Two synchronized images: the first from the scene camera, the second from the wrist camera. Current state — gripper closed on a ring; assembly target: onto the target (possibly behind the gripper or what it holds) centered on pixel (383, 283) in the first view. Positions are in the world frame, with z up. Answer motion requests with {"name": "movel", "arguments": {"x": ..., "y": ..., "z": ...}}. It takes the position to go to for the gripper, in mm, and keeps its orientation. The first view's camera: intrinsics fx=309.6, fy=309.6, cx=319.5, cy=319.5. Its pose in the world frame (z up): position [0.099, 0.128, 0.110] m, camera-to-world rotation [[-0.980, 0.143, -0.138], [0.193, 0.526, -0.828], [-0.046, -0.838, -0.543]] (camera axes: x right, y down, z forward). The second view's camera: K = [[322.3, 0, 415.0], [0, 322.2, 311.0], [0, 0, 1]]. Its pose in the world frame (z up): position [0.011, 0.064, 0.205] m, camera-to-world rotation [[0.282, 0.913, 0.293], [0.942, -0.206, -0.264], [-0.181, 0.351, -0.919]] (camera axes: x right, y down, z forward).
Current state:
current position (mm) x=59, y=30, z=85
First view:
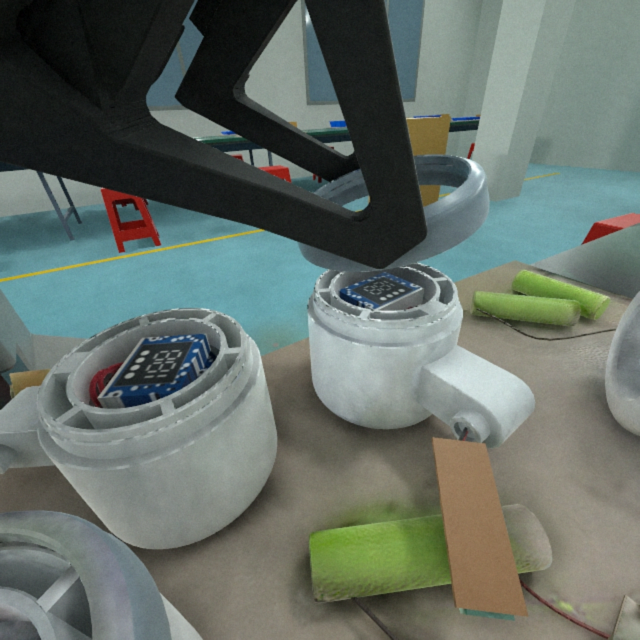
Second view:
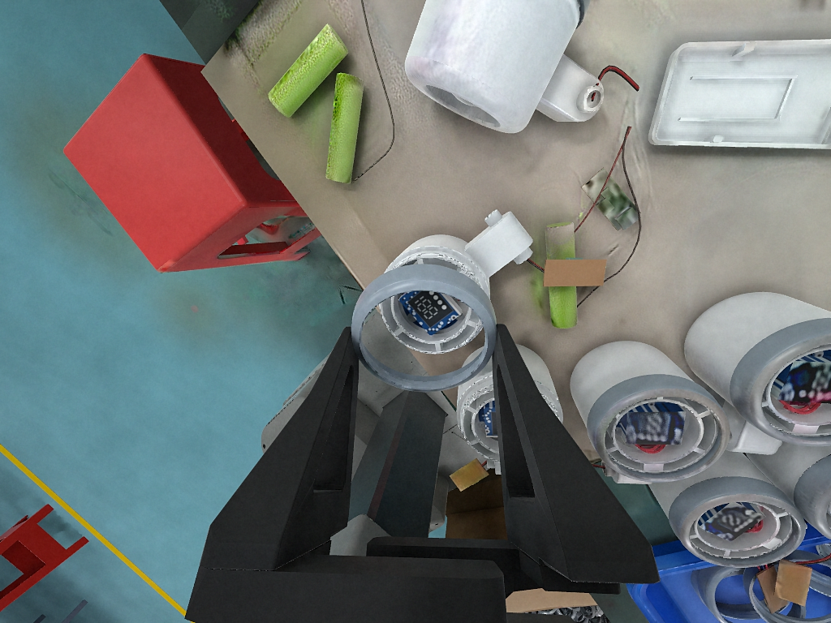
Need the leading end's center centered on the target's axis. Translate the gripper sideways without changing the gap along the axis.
{"name": "movel", "arguments": {"x": 58, "y": 30, "z": 85}}
